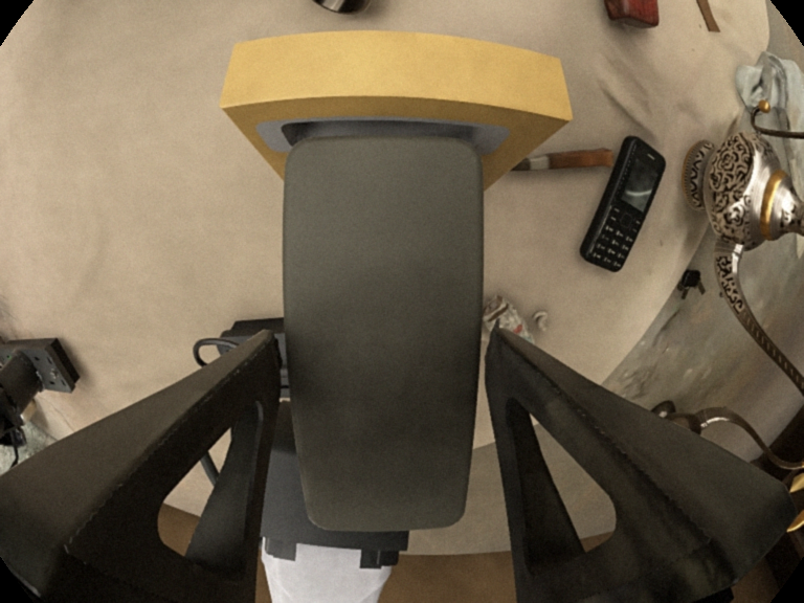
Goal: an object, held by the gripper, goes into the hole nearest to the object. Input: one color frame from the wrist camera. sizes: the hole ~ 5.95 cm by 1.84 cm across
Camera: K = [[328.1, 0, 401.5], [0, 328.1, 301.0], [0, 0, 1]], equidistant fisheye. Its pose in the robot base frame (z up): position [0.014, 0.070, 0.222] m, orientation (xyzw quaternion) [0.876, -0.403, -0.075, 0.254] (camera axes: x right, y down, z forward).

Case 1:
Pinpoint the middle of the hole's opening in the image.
(383, 134)
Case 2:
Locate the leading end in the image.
(384, 140)
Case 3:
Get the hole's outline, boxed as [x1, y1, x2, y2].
[277, 124, 489, 151]
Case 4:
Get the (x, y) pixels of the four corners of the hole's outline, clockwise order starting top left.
(277, 124), (489, 128), (471, 151), (292, 149)
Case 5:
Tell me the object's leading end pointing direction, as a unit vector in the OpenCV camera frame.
[0.00, -0.99, -0.11]
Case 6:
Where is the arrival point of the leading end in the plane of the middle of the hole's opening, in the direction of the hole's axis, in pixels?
(384, 127)
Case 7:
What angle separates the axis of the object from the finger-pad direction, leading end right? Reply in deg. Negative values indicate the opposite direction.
-1.4
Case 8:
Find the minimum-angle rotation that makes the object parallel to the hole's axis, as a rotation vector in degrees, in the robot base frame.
[-3, 3, 0]
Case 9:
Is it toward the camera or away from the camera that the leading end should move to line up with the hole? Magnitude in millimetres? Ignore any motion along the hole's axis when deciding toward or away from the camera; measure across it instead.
4.7 mm away
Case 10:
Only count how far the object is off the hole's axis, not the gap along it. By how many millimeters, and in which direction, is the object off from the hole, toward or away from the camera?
4.7 mm toward the camera
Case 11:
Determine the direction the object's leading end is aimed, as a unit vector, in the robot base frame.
[0.71, 0.58, -0.40]
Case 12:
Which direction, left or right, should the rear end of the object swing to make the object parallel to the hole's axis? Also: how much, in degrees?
0.0°
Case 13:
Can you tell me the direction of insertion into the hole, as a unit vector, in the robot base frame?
[0.68, 0.56, -0.47]
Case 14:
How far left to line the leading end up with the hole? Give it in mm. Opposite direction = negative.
0.3
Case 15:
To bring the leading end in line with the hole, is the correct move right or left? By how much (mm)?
0.3 mm left
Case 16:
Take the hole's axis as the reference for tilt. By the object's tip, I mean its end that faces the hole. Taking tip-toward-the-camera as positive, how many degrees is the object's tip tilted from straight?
4.0 degrees
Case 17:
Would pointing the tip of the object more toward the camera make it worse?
Yes
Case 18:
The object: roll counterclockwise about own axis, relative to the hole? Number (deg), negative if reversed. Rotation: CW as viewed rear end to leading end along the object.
1.3
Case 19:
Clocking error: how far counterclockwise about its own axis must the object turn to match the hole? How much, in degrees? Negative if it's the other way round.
-1.3
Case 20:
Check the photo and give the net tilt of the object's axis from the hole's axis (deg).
4.0
